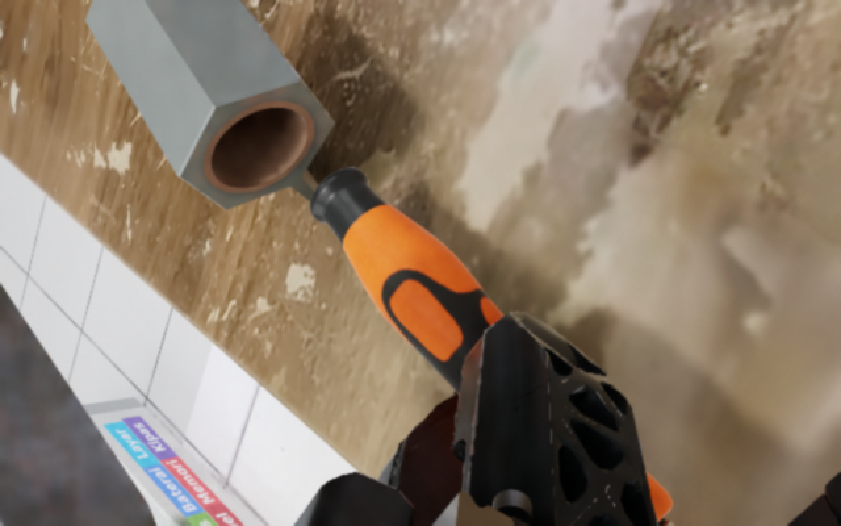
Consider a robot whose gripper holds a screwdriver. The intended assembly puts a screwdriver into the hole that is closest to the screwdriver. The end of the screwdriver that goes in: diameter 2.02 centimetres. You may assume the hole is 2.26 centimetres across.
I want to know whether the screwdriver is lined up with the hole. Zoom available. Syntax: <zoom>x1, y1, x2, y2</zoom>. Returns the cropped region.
<zoom>140, 10, 540, 410</zoom>
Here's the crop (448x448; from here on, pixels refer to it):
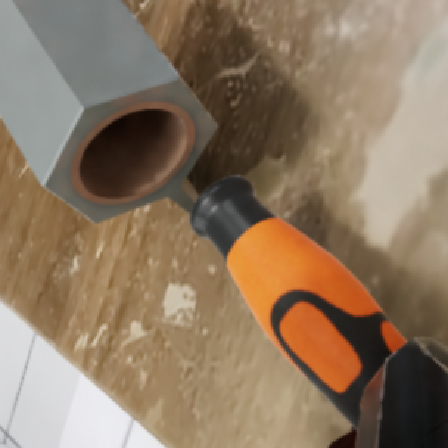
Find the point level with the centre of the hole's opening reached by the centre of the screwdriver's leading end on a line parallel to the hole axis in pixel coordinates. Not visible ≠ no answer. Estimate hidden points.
(200, 177)
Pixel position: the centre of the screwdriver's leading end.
(216, 200)
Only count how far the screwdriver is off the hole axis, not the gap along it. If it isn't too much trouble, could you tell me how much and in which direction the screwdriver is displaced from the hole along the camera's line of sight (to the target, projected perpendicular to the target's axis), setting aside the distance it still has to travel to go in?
18.1 mm away from the camera
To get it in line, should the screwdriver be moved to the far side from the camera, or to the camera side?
To the camera side, 18.1 mm.
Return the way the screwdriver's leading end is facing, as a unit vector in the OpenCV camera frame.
[-0.61, -0.68, 0.40]
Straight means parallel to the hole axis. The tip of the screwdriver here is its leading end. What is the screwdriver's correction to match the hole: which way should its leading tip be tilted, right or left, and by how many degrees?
Right, 5.1 degrees
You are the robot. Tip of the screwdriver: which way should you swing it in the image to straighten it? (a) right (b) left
a
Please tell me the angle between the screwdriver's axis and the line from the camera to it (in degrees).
57.8°
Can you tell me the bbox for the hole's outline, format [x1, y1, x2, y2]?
[79, 109, 187, 198]
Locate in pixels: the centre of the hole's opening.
(134, 155)
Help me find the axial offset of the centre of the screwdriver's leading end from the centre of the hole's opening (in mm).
7.1 mm
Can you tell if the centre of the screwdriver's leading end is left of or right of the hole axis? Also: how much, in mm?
Right, 8.3 mm
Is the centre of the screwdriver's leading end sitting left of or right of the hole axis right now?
Right
